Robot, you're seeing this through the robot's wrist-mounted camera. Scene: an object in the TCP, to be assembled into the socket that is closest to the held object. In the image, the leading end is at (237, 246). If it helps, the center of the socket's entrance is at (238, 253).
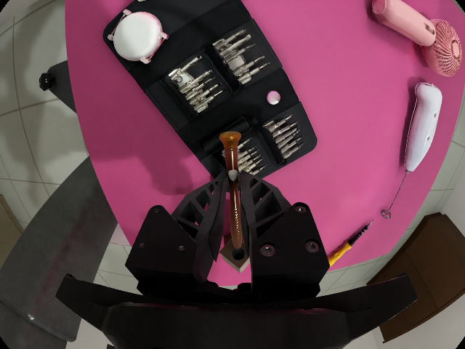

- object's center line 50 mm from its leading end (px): (233, 196)
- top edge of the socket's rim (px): (238, 247)
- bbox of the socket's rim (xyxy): [231, 247, 244, 259]
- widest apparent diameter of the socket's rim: 13 px
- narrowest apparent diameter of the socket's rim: 12 px
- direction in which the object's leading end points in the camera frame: [0.07, 0.92, 0.39]

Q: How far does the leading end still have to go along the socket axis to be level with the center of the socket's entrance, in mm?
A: Unclear from nearly end-on: roughly 5 to 24 mm. A look from the side would settle it.
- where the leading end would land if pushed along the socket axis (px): (237, 248)

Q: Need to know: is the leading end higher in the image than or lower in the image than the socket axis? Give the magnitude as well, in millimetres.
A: higher, 5 mm

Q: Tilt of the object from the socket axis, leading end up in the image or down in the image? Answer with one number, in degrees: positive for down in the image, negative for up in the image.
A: 34

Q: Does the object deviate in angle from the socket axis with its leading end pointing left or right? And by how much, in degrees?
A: right, 1°
